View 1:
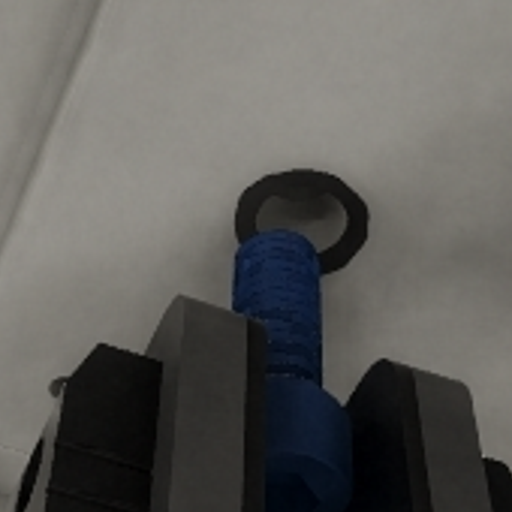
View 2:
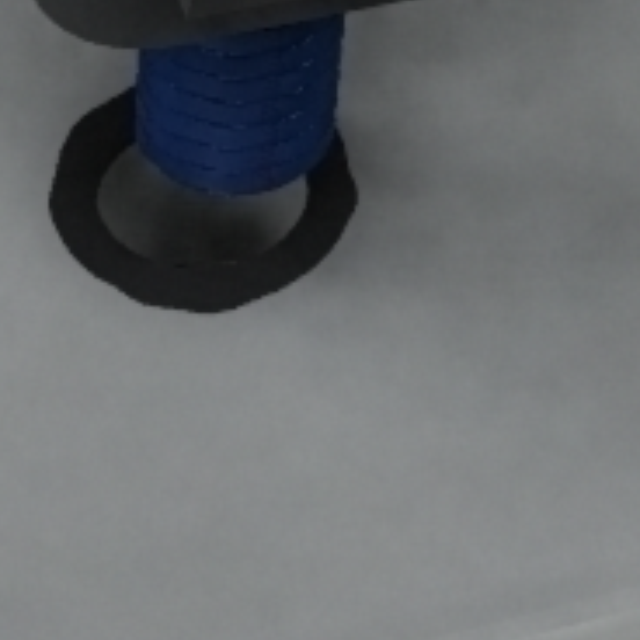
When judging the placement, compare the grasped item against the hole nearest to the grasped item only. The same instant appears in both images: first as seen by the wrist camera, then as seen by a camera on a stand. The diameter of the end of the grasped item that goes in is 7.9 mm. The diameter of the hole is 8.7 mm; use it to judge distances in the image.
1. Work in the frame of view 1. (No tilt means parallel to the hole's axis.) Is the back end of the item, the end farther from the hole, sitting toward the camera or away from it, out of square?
Away from it
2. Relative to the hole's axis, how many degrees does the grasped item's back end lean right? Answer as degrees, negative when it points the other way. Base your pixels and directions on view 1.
-1.2
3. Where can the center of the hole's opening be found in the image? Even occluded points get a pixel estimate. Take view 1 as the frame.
[301, 224]
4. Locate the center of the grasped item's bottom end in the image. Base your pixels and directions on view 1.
[276, 262]
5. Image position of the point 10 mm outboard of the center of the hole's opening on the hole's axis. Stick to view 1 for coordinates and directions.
[304, 291]
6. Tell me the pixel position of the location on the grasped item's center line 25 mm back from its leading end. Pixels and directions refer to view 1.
[274, 475]
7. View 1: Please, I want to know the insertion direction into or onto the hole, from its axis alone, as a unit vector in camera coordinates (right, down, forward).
[-0.03, -0.62, 0.79]
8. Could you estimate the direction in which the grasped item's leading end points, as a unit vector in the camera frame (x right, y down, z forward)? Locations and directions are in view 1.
[-0.01, -0.68, 0.74]
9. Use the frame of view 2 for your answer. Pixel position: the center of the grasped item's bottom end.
[234, 126]
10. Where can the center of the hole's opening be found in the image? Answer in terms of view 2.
[201, 186]
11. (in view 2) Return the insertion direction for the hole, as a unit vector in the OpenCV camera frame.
[0.00, 0.72, 0.69]
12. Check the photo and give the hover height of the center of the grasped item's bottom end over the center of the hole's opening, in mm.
5.8 mm
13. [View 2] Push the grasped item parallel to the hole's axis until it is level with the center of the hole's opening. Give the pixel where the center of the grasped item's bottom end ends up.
[238, 220]
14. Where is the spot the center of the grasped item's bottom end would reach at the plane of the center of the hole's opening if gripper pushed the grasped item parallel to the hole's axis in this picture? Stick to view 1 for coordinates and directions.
[276, 224]
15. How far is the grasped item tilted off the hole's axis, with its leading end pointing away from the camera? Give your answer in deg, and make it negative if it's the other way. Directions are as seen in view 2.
-1.8
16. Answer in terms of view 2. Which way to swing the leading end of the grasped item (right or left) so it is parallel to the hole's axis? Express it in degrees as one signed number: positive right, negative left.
+4.2
